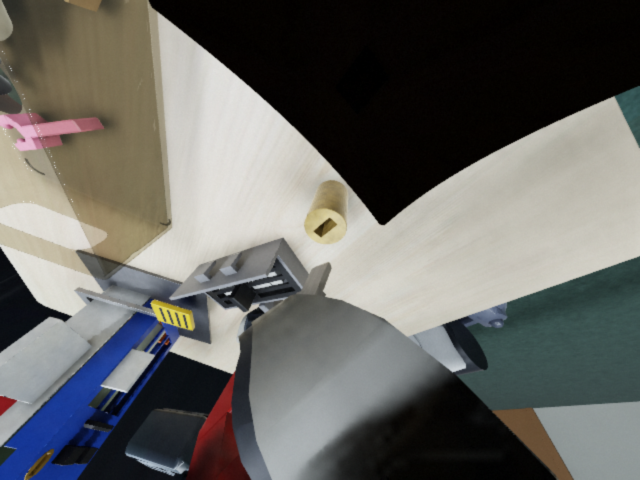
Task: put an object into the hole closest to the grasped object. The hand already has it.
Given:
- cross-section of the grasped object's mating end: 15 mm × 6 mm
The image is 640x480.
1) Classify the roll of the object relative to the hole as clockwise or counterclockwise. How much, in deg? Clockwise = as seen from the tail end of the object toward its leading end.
clockwise, 8 degrees
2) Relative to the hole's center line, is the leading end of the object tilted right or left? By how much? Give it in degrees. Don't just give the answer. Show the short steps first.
Leading end at [323, 264]
50 mm back along its center line: [281, 362]
If it were straight, that would be at [304, 368]
The difference has a component of 24.9 px left
At about 2.86 px/mm, that's 24.9 / 2.86 = 8.7 mm
Its tail end leans asin(8.7 / 50) = 10° that way, so its leading end points right
Answer: right, 10 degrees
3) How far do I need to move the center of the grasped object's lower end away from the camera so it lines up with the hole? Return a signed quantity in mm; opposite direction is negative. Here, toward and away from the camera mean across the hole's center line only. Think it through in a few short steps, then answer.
Leading end at [323, 264], hole at [325, 227]
Gap along the axis ≈ 32.0 mm
Pushed straight in, it lands at [328, 231]
Its miss has a component of 2.9 px away from the camera
Scale that way ≈ 1.19 px/mm
Offset = 2.9 / 1.19 = 2.4 mm
Answer: -2.4
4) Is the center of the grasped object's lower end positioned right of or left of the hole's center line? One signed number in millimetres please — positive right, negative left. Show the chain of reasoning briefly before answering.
Leading end at [323, 264], hole at [325, 227]
Gap along the axis ≈ 32.0 mm
Pushed straight in, it lands at [328, 231]
Its miss has a component of 4.5 px right
Scale that way ≈ 1.46 px/mm
Offset = 4.5 / 1.46 = 3.1 mm
Answer: 3.1
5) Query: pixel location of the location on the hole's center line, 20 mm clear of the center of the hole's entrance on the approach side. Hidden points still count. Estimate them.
[321, 246]
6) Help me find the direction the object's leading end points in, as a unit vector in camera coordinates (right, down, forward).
[0.31, -0.59, 0.75]
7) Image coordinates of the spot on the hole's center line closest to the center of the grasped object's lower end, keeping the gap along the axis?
[318, 260]
